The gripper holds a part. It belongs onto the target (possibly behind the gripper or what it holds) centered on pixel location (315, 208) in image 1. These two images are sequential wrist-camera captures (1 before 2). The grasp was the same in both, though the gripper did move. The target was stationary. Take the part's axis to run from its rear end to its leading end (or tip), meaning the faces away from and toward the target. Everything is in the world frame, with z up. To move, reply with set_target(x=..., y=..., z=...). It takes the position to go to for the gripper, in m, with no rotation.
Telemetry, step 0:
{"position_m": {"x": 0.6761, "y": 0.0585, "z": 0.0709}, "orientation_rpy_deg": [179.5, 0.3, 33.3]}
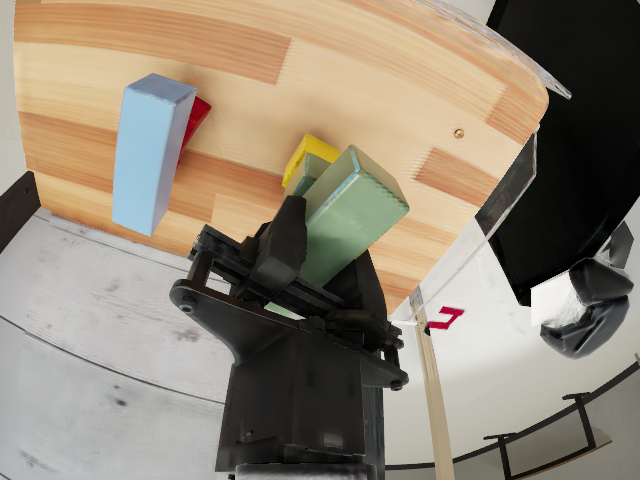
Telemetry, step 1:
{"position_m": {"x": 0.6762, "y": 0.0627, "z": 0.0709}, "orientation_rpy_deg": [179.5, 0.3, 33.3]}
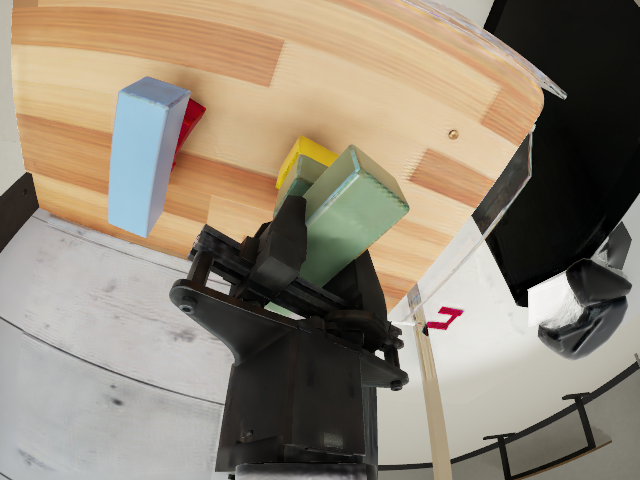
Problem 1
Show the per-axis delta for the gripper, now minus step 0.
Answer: {"x": 0.0001, "y": 0.0042, "z": 0.0000}
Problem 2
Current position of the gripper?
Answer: {"x": 0.6762, "y": 0.0627, "z": 0.0709}
